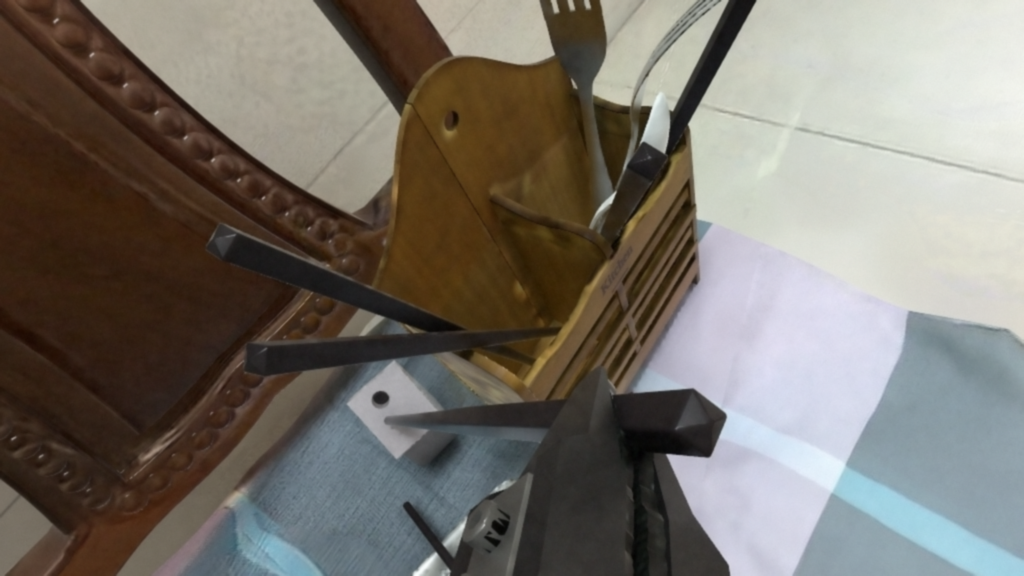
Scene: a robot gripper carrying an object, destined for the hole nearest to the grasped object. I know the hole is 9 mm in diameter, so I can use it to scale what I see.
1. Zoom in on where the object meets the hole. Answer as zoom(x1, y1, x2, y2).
zoom(310, 350, 420, 460)
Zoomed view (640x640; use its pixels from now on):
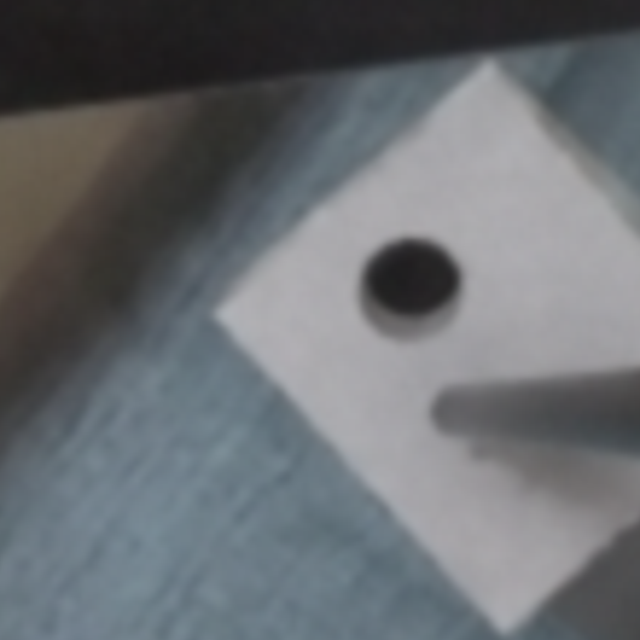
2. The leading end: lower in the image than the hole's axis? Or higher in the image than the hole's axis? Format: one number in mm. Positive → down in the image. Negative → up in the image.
10.2
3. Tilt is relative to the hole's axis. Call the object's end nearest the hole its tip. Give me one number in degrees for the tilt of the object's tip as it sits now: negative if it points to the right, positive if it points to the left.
+10°
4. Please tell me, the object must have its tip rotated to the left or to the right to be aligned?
To the right.
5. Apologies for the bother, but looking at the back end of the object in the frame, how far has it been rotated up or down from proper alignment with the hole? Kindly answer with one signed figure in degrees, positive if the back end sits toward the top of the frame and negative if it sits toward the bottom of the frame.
+7°
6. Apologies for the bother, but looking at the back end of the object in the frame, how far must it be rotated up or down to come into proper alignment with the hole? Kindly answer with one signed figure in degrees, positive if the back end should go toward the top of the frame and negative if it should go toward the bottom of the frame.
-7°
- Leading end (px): (454, 410)
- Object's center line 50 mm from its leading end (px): (570, 411)
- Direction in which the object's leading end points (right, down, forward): [-0.37, 0.21, 0.91]
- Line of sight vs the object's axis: 10°
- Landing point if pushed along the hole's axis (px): (454, 405)
